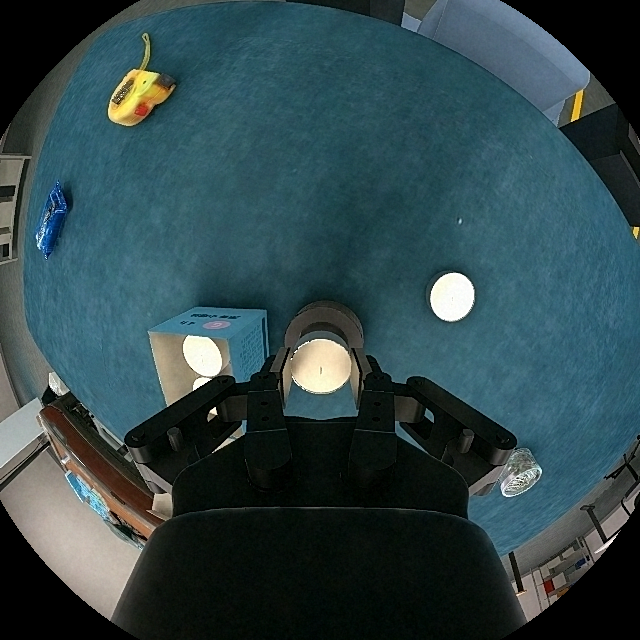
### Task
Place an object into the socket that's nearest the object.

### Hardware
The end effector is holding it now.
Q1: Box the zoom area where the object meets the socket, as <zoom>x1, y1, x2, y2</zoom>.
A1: <zoom>260, 270, 380, 390</zoom>
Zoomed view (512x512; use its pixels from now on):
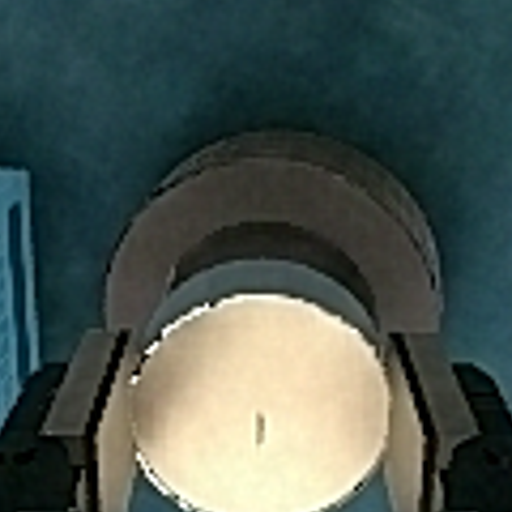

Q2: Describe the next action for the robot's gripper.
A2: Swing the object's rear end 8 deg left and 3 deg farther from the camera, pivoting on its leading end. Move the object 1.3 mm left and 4.8 mm farther from the camera. Then push it straight in.

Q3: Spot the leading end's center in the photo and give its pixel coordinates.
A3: (260, 373)

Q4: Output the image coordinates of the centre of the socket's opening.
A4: (268, 326)

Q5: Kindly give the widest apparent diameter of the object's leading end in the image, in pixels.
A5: 245 px

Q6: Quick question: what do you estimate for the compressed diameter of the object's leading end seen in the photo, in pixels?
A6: 219 px

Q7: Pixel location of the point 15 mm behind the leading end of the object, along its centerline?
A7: (260, 419)

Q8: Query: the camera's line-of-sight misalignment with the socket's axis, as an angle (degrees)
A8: 25 deg

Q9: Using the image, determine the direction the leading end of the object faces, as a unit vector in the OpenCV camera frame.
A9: [0.00, -0.30, 0.95]

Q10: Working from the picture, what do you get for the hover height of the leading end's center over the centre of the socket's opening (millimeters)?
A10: 27.7 mm

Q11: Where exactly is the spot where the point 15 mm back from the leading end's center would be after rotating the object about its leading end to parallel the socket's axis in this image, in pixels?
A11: (245, 418)

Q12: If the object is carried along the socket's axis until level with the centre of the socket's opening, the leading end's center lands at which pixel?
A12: (282, 305)
